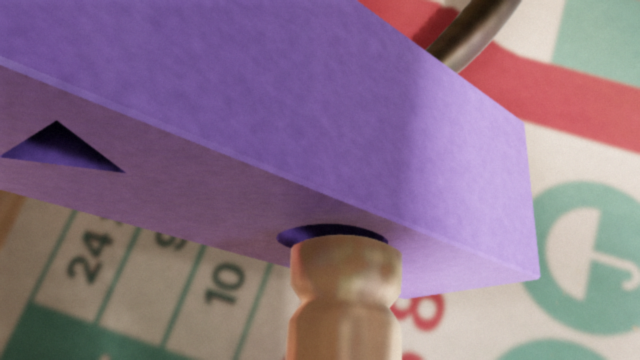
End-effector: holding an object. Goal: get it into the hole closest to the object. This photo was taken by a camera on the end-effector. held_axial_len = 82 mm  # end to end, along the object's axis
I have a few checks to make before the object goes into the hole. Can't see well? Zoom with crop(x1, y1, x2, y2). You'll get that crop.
crop(220, 120, 460, 360)
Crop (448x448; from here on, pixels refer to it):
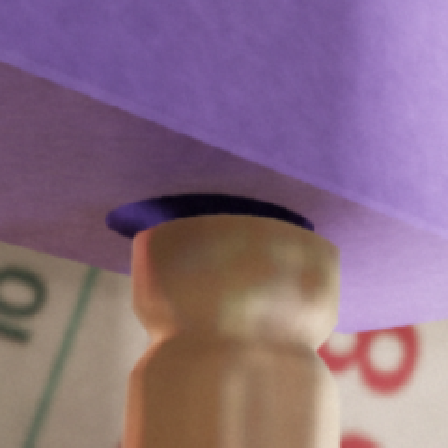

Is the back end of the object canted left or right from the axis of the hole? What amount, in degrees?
left, 1.2 deg

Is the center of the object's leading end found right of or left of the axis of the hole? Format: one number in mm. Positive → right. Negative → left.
+2.0

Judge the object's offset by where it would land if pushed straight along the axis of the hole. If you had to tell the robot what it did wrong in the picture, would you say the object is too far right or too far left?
I'd say it's too far right.

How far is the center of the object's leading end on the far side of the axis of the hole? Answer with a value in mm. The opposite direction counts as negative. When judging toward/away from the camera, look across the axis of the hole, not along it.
-2.7

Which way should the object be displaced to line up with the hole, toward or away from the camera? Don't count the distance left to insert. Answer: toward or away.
away

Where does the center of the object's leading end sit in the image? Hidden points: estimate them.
(237, 242)

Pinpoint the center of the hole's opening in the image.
(210, 226)

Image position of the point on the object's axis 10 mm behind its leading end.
(233, 384)

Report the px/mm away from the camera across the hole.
3.8

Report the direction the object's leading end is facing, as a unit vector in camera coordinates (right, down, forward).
[0.04, -0.93, 0.37]

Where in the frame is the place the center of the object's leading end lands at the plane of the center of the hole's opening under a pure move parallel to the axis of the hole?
(237, 216)
